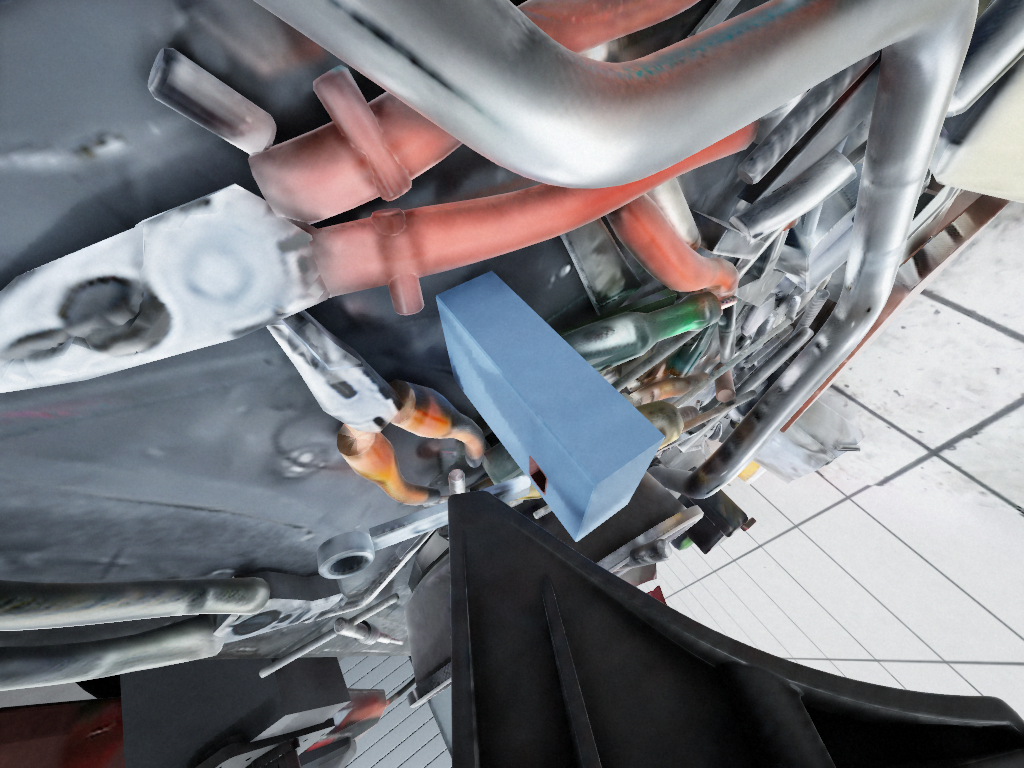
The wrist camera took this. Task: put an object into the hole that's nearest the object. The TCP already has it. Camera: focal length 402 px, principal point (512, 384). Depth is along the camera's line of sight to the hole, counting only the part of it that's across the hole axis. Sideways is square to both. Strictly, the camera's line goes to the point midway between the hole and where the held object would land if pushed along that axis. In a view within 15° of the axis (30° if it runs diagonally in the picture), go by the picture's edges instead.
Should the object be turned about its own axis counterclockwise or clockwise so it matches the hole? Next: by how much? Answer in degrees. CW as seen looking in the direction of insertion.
clockwise, 5 degrees

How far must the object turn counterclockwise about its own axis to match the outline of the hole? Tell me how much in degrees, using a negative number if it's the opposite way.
-5

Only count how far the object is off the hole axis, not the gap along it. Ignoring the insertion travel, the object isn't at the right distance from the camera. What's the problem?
It's too close to the camera.

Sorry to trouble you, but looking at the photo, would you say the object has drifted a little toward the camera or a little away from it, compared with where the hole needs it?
toward

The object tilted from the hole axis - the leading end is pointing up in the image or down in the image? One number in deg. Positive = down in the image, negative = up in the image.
13

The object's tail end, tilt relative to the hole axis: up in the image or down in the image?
up

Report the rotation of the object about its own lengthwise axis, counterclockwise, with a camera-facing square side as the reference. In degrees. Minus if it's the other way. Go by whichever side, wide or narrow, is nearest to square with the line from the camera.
28
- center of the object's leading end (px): (527, 484)
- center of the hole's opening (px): (537, 475)
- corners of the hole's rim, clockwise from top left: (530, 456), (546, 477), (544, 494), (529, 474)
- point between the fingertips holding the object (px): (470, 501)
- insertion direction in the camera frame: [0.83, -0.46, 0.32]
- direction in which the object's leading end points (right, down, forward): [0.91, -0.24, 0.33]
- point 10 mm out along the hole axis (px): (514, 490)
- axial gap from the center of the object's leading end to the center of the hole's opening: 6.7 mm
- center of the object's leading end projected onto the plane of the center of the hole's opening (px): (543, 474)
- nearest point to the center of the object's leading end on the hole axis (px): (522, 485)
